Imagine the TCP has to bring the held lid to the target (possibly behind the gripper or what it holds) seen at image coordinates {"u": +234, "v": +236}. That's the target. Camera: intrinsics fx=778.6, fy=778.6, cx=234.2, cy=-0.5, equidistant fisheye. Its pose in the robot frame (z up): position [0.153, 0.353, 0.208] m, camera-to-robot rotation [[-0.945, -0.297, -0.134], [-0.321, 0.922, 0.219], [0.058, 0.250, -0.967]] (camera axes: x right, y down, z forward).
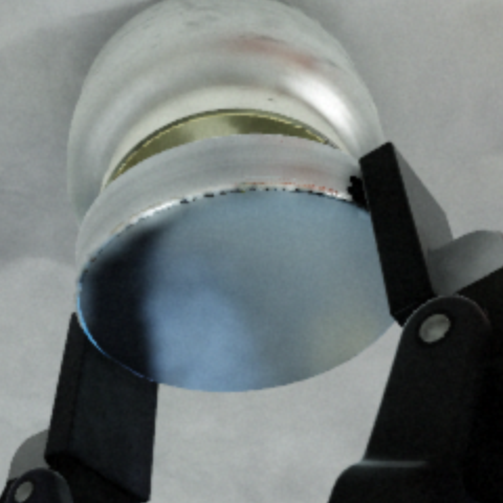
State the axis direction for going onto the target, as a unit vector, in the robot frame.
[0.00, 0.00, -1.00]
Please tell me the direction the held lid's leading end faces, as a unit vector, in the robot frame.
[0.12, -0.25, -0.96]
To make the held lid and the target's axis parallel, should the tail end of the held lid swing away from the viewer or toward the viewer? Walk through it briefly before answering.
Leading end at (240, 255)
10 mm back along its center line: (245, 295)
If it were straight, that would be at (243, 284)
The difference has a component of 11.7 px away from the viewer
At about 4.27 px/mm, that's 11.7 / 4.27 = 2.7 mm
Its tail end leans asin(2.7 / 10) = 16° that way, so its leading end points toward the viewer
=> toward
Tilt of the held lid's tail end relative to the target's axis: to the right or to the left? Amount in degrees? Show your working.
Leading end at (240, 255)
10 mm back along its center line: (245, 295)
If it were straight, that would be at (243, 284)
The difference has a component of 0.5 px to the right
At about 5.4 px/mm, that's 0.5 / 5.4 = 0.1 mm
Its tail end leans asin(0.1 / 10) = 1° that way, so its leading end points to the left
=> 1 degree right
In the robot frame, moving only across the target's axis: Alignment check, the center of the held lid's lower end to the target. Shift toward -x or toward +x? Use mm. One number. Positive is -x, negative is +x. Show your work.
Move to the right ≈ -0.7 mm, along [-0.91, -0.41, 0.00]
Move away from the viewer ≈ 3.3 mm, along [-0.41, 0.91, 0.00]
x: -0.7 × -0.91 + 3.3 × -0.41 = -0.7 mm
=> 0.7
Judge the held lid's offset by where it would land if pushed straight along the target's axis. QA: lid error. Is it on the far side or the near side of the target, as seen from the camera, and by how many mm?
Near side, 3.3 mm
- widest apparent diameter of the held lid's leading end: 324 px
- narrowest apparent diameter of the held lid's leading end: 212 px
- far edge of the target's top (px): (246, 342)
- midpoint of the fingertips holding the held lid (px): (252, 260)
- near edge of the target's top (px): (219, 109)
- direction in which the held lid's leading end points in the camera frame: [-0.09, -0.50, 0.86]
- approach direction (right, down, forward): [-0.06, -0.25, 0.97]
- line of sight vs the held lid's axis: 49 degrees
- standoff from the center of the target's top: 12.7 mm
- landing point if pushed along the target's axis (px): (236, 222)
